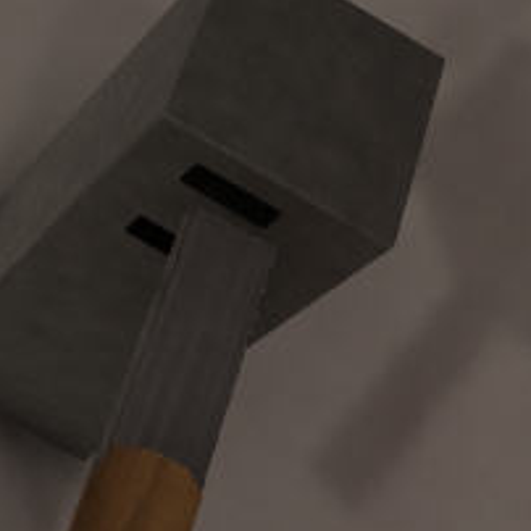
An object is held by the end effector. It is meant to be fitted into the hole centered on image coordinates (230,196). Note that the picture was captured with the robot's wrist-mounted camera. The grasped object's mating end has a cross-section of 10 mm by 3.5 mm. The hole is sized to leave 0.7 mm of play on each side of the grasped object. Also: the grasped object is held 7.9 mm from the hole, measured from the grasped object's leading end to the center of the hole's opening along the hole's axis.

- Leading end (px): (230, 231)
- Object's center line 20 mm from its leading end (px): (174, 398)
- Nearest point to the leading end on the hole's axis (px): (209, 254)
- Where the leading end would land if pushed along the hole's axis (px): (251, 172)
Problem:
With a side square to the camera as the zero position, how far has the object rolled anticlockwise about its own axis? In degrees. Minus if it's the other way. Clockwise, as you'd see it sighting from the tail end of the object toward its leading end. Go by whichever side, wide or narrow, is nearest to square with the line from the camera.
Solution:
-16.3
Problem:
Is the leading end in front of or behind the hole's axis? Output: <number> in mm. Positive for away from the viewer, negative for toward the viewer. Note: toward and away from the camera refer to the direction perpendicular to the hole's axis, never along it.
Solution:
-6.0
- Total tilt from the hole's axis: 0.8°
